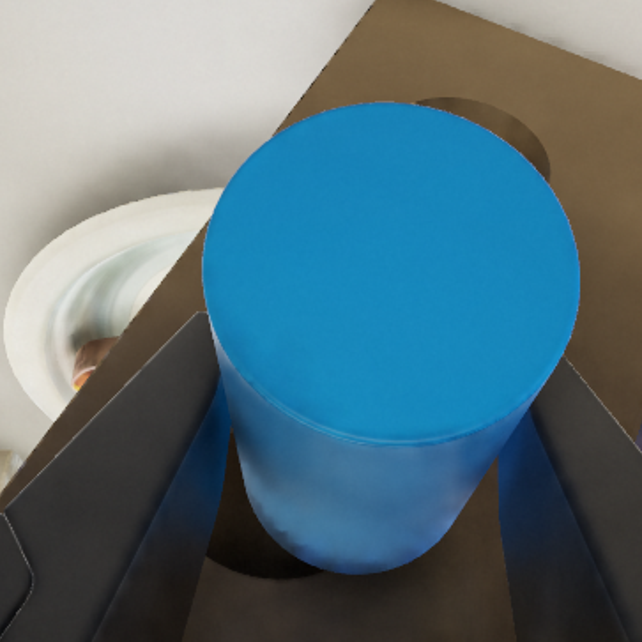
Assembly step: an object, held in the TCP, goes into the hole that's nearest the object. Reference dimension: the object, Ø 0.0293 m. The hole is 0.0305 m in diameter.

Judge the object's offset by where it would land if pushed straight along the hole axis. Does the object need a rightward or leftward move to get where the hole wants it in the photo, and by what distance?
Leftward, 10 mm

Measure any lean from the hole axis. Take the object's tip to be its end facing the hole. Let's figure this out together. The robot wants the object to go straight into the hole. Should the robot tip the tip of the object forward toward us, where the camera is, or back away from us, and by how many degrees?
Forward toward us, 14 degrees.
